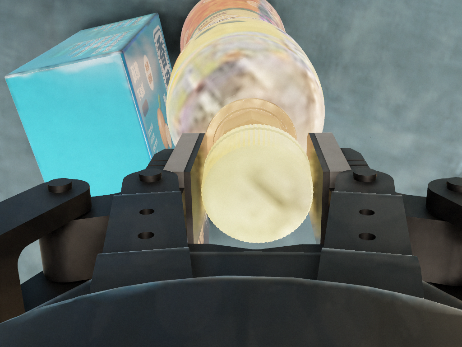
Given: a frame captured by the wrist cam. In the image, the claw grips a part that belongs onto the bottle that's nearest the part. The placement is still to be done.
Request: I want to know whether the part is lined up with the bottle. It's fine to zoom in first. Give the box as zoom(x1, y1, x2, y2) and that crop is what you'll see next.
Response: zoom(130, 50, 350, 270)
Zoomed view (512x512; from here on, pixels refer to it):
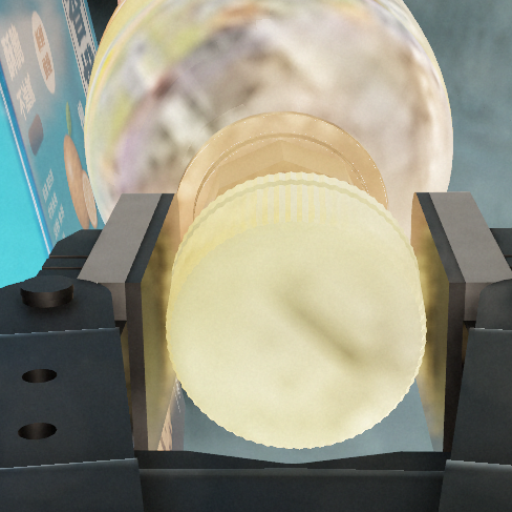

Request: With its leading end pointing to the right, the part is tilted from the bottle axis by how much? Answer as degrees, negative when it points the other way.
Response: 4

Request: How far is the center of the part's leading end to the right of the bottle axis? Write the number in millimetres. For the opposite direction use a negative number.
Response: 0.5

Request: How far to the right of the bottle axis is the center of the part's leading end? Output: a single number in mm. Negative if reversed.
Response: 0.5
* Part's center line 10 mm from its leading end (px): [294, 324]
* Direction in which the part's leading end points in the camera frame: [0.05, -0.40, 0.91]

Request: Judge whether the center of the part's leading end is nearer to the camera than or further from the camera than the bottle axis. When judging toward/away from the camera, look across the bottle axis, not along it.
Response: Nearer

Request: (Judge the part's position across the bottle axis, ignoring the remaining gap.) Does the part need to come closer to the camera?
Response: No.
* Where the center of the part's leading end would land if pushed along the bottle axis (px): [287, 228]
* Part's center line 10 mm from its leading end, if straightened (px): [299, 322]
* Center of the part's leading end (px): [295, 289]
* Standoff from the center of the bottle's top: 21.9 mm
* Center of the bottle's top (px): [285, 247]
